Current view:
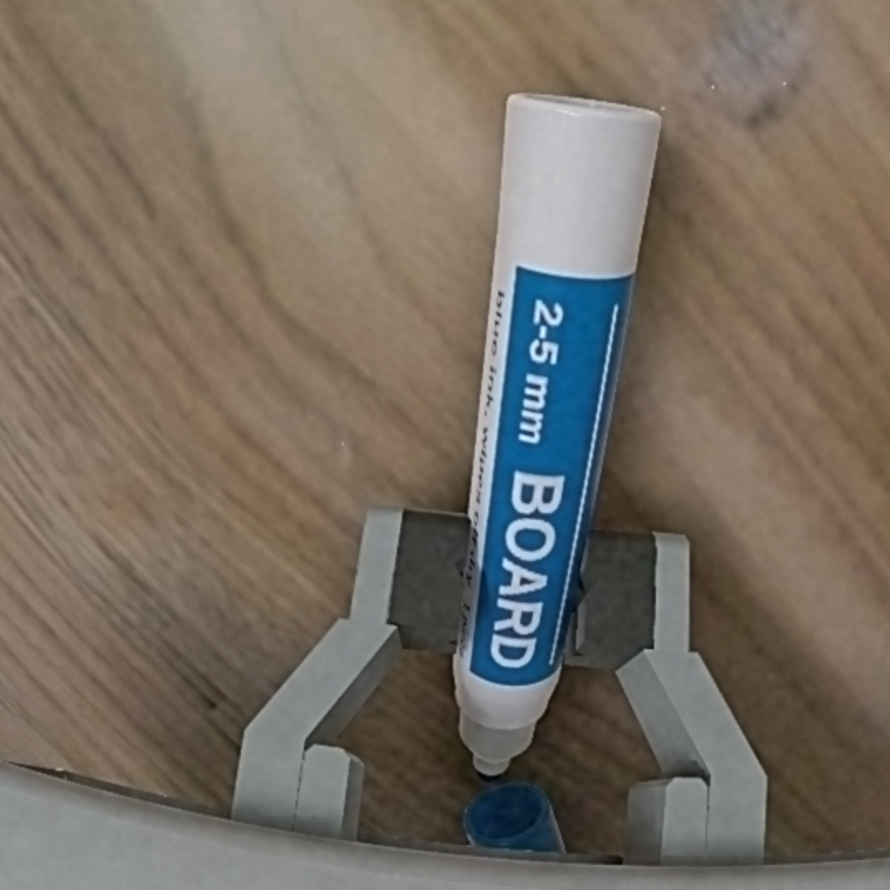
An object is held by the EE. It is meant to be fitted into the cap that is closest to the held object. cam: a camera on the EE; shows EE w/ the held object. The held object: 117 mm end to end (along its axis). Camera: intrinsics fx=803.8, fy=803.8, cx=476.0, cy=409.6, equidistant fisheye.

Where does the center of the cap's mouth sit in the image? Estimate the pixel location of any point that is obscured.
(505,811)

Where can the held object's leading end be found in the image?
(487,782)

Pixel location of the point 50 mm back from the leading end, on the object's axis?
(520,575)

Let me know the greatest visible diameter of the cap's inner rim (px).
74 px

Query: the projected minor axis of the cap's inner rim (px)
49 px

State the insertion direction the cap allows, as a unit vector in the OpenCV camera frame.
[0.26, 0.92, 0.28]

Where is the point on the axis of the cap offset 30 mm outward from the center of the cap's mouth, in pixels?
(464,698)

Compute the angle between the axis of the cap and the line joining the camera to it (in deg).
45.8 deg

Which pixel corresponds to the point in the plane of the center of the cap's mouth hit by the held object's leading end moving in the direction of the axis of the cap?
(501,818)

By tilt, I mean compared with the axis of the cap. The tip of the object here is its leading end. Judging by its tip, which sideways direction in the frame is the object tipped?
Left

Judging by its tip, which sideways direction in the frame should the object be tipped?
Right

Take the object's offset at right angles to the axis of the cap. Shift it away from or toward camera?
Away

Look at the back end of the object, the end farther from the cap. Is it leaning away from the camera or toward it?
Toward it

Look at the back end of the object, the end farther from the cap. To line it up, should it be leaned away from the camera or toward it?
Away
